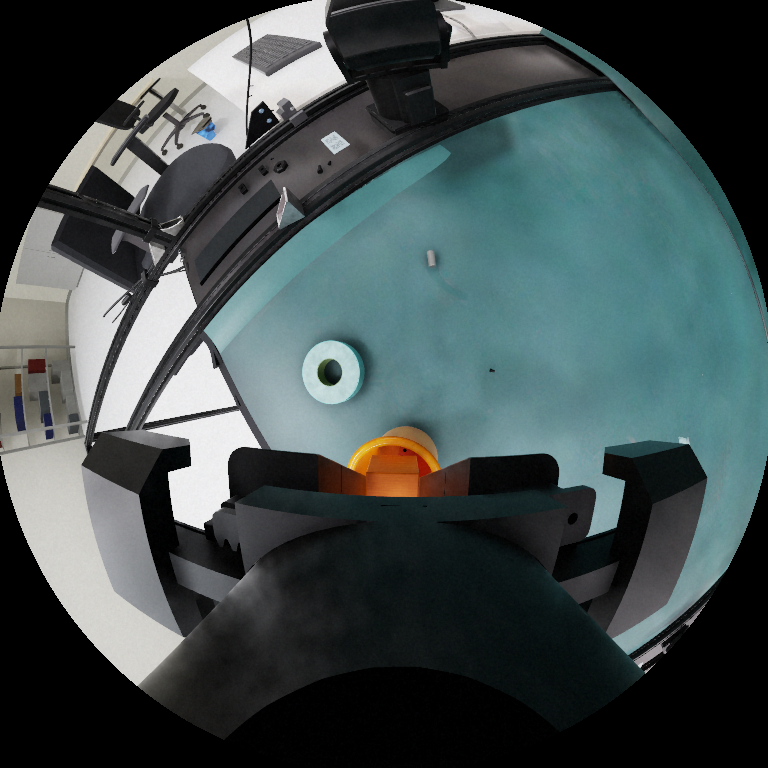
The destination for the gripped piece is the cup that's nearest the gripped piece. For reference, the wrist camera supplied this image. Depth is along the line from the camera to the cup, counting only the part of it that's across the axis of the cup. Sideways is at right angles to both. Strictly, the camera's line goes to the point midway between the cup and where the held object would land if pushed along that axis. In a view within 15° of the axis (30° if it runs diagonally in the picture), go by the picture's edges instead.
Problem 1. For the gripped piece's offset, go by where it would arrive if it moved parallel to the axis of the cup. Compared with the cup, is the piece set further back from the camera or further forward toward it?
Further forward
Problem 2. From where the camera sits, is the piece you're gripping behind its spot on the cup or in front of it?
In front
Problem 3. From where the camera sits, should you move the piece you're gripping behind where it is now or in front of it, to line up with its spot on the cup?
Behind
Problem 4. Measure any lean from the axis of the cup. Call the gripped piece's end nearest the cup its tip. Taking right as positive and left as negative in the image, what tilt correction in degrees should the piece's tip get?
9°
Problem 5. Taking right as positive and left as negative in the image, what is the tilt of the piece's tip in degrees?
-9°
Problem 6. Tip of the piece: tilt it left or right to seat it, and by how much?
Right by 9°
